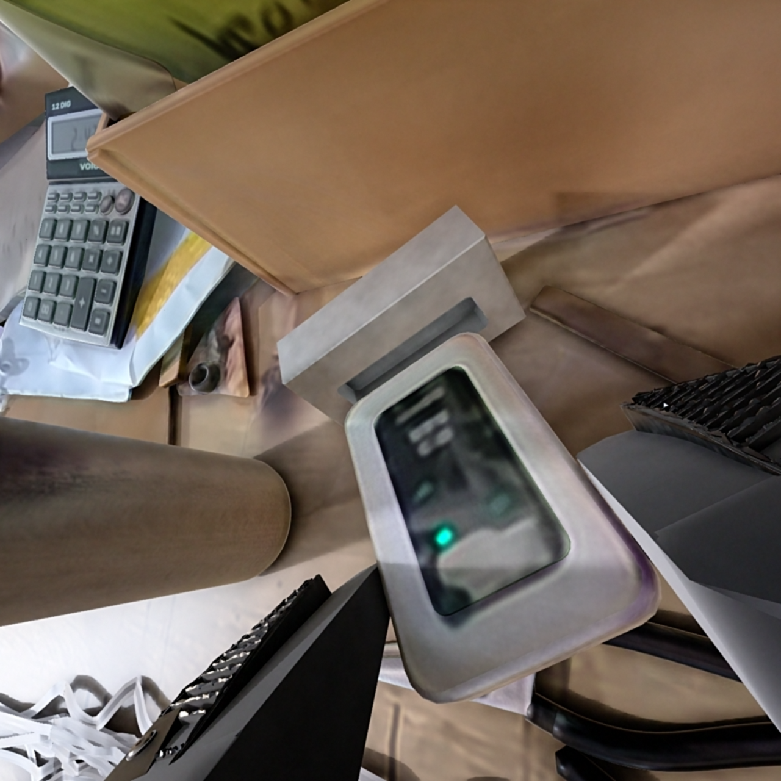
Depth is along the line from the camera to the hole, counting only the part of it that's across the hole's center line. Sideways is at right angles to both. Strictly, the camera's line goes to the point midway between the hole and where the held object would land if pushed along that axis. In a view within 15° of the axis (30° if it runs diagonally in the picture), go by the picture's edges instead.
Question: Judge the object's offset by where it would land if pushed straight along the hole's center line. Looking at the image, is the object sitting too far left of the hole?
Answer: Yes
